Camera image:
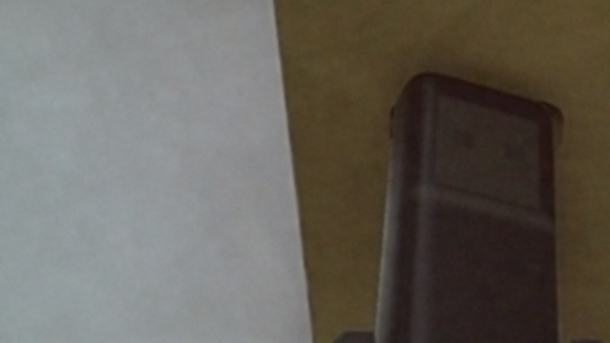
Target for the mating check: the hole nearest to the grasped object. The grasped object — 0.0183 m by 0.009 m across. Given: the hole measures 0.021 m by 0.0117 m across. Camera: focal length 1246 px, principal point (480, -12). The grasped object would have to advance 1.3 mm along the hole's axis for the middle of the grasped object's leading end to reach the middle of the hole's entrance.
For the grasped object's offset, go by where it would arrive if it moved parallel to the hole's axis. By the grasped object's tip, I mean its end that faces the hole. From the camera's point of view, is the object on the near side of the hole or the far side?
The near side.
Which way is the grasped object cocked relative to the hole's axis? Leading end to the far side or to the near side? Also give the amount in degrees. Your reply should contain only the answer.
0.6° to the near side
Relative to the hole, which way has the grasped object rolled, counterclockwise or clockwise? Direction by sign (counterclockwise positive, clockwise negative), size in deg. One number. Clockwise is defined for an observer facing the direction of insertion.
-22.0
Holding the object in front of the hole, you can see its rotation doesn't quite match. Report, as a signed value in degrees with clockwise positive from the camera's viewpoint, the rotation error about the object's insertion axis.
+22.0 degrees
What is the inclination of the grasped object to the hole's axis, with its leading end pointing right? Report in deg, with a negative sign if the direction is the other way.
+0.3
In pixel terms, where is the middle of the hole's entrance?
(476, 129)
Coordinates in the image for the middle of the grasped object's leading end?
(474, 103)
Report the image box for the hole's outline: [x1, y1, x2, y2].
[389, 97, 564, 159]
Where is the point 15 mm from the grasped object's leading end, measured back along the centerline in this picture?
(471, 212)
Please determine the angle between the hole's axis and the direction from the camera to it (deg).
51.5
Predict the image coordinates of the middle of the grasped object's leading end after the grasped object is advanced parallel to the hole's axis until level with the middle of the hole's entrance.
(474, 95)
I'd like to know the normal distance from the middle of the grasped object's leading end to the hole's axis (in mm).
6
